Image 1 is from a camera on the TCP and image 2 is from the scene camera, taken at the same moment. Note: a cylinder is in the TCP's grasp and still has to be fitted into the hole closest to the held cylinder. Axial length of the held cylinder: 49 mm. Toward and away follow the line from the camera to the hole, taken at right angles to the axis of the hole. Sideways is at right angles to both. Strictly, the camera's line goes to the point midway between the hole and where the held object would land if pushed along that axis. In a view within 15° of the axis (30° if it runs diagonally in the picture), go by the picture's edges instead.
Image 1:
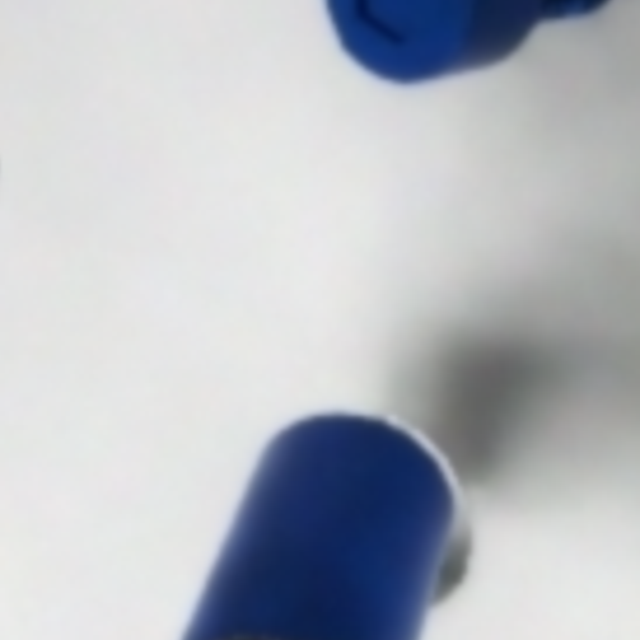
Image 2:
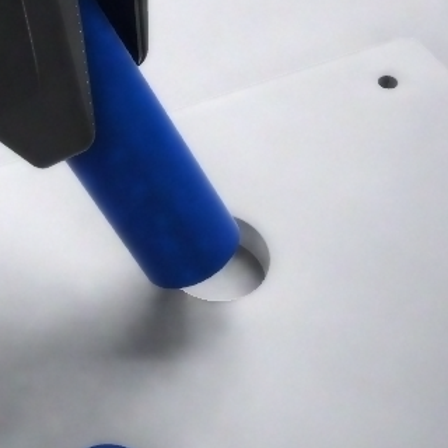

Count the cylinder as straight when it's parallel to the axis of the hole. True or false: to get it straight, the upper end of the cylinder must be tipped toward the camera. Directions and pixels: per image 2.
True
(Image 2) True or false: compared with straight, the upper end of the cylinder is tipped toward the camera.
False
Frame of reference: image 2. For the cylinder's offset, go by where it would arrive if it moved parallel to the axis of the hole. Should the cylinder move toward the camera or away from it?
away
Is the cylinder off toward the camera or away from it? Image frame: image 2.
toward
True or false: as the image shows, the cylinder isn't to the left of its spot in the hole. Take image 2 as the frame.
False
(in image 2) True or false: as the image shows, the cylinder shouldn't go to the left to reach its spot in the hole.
True
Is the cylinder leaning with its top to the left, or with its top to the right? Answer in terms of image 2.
Top to the left
